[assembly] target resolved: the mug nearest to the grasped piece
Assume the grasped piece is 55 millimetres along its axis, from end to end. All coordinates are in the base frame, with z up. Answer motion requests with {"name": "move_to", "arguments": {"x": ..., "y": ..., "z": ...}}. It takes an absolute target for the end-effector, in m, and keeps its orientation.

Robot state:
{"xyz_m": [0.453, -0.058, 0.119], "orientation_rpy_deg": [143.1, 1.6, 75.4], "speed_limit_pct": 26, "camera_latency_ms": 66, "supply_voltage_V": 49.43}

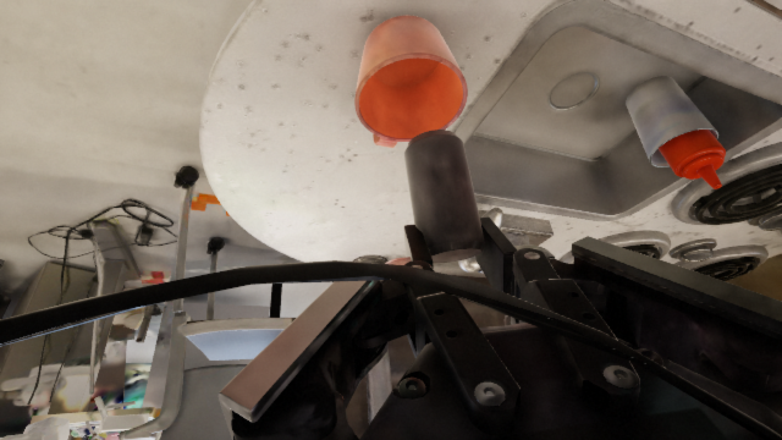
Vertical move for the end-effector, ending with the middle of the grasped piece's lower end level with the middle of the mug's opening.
{"name": "move_to", "arguments": {"x": 0.453, "y": -0.058, "z": 0.092}}
